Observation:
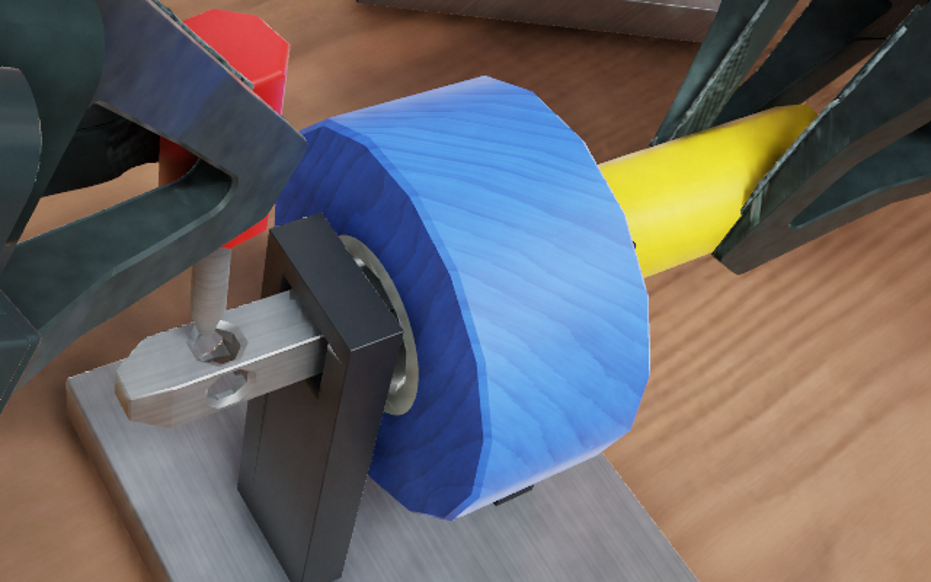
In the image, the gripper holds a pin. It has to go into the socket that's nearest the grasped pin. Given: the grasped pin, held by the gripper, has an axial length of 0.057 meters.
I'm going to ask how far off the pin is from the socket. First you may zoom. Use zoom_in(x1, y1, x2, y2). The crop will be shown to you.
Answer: zoom_in(70, 280, 280, 490)
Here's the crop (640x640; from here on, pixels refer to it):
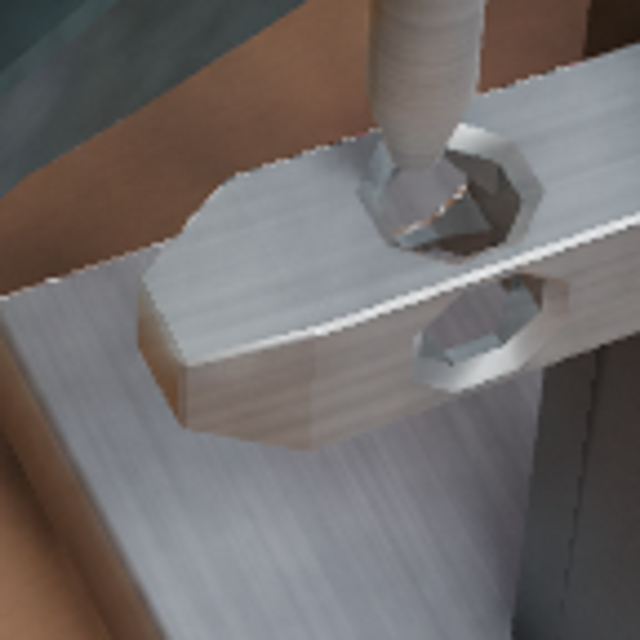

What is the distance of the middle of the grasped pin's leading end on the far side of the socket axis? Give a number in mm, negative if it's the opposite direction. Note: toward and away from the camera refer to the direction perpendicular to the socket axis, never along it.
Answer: -1.7
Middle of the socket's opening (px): [451, 191]
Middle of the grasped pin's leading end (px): [413, 157]
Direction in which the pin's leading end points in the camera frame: [-0.19, 0.65, 0.74]
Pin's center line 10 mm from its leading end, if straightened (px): [423, 32]
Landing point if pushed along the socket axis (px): [409, 214]
